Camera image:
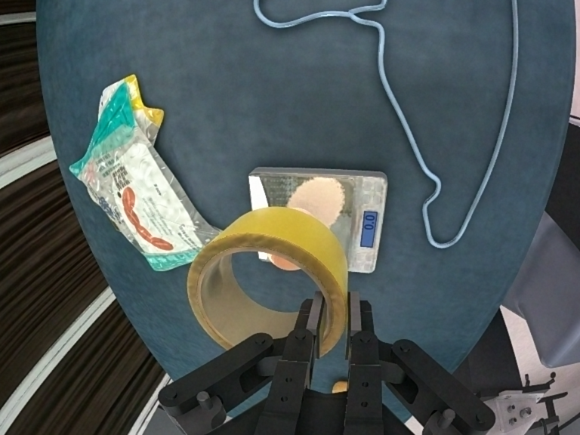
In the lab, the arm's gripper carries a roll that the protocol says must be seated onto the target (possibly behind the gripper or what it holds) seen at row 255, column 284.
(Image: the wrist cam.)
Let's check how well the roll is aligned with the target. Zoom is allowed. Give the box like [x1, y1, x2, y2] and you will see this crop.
[180, 180, 360, 360]
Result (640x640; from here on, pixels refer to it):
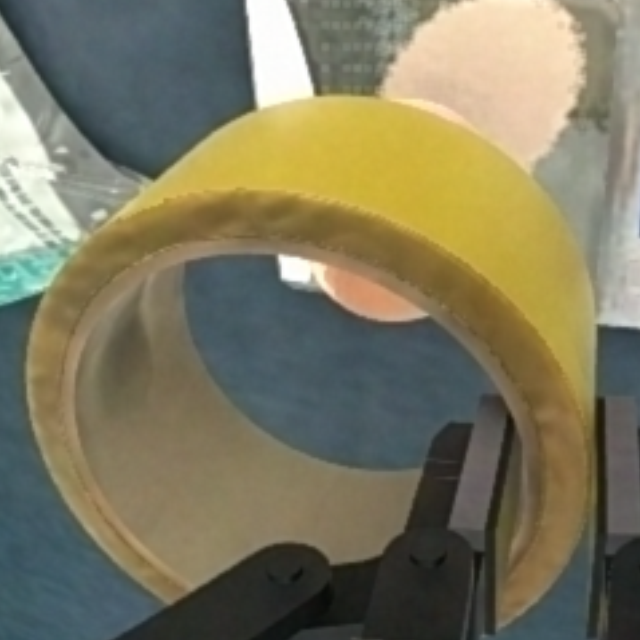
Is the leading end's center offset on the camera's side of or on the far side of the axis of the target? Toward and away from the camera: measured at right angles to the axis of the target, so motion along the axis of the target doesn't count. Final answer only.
Far side
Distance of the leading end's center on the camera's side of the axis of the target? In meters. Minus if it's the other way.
-0.003
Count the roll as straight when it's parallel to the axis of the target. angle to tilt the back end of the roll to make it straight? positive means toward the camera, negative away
-13°
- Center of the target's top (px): (373, 269)
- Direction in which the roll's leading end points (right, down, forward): [0.20, -0.31, 0.93]
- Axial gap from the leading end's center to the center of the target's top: 0.015 m
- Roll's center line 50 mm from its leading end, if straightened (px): (275, 498)
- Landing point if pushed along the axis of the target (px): (376, 279)
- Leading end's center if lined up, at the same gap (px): (353, 311)
